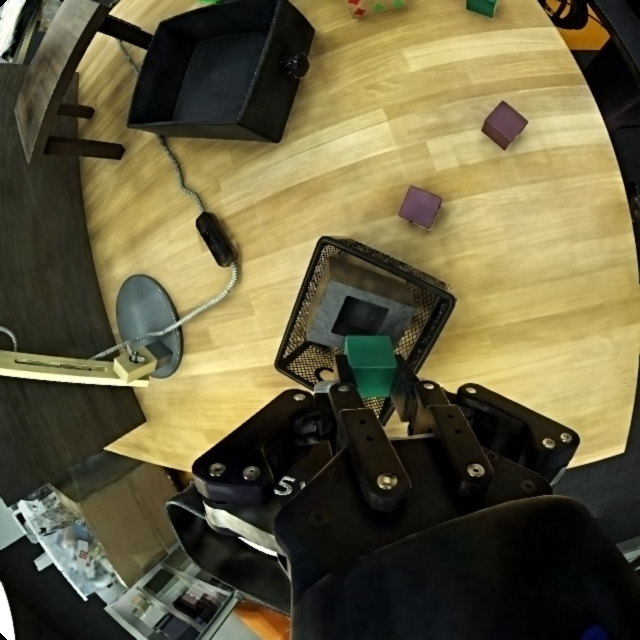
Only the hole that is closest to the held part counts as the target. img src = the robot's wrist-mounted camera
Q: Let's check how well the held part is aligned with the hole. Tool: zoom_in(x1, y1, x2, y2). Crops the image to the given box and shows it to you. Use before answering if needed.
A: zoom_in(290, 260, 430, 400)
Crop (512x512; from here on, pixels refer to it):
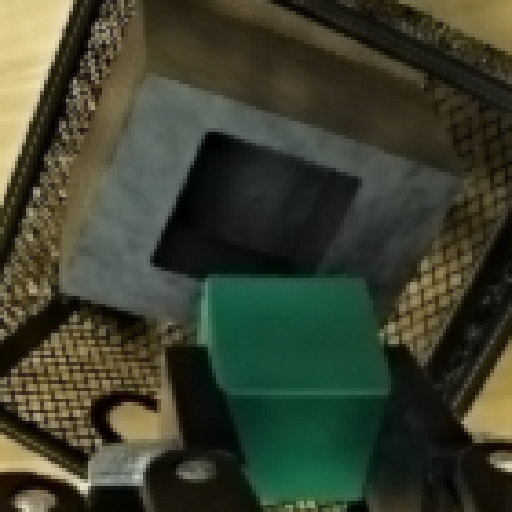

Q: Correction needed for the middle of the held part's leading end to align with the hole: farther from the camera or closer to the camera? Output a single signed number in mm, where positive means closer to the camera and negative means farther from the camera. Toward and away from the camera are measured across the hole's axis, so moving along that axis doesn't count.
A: 14

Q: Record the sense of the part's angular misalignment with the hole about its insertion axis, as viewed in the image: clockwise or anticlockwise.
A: anticlockwise

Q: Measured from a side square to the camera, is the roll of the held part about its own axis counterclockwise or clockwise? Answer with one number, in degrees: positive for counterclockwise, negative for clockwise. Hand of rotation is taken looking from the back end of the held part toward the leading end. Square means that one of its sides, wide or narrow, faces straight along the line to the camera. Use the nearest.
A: -15

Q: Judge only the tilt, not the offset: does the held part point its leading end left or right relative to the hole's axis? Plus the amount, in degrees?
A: 0°

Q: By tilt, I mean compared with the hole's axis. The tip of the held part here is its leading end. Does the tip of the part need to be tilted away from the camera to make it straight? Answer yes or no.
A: yes
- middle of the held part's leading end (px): x=275, y=333
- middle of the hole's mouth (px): x=254, y=223
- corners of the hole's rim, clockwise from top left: x=207, y=128, x=364, y=179, x=296, y=308, x=147, y=264
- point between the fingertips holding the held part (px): x=283, y=402
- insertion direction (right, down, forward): [0.01, -0.53, 0.85]
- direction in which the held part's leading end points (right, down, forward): [-0.01, -0.61, 0.79]
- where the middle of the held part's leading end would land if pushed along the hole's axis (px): x=268, y=293
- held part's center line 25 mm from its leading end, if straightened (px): x=293, y=439
